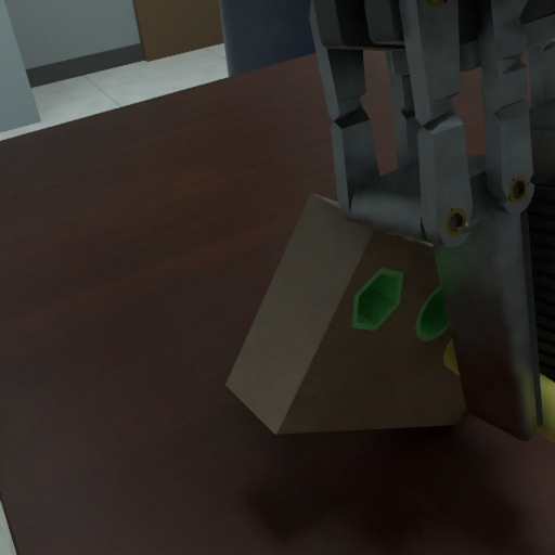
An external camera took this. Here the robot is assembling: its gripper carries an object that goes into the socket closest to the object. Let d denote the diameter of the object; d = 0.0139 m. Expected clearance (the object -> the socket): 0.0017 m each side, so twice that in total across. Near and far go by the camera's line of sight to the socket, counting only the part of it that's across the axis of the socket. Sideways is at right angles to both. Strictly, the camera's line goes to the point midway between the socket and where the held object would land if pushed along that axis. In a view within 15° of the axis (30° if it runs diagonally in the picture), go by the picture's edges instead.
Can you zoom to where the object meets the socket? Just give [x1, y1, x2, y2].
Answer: [365, 230, 555, 420]
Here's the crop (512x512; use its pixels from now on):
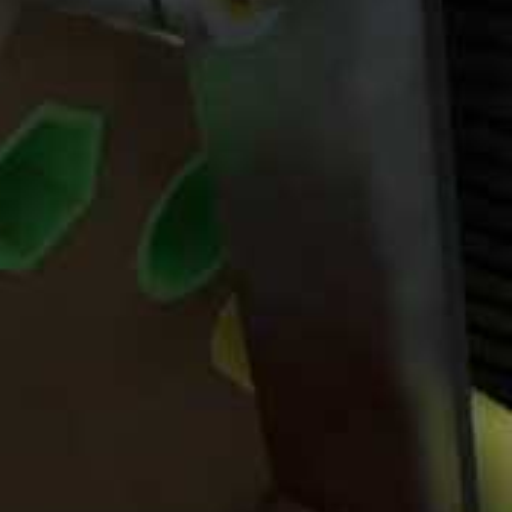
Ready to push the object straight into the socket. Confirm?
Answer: No. Move the object 6 mm up in the image and 7 mm closer to the camera. Then guide it straight in.
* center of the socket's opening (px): (200, 220)
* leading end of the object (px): (241, 310)
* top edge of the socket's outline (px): (242, 157)
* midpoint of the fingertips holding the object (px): (437, 439)
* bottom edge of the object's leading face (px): (209, 356)
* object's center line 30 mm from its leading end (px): (460, 458)
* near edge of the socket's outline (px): (168, 199)
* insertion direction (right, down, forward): [-0.60, -0.44, 0.67]
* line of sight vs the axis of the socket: 61°
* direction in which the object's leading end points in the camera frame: [-0.58, -0.45, 0.68]
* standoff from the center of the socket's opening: 7 mm
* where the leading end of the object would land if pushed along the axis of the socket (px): (195, 281)
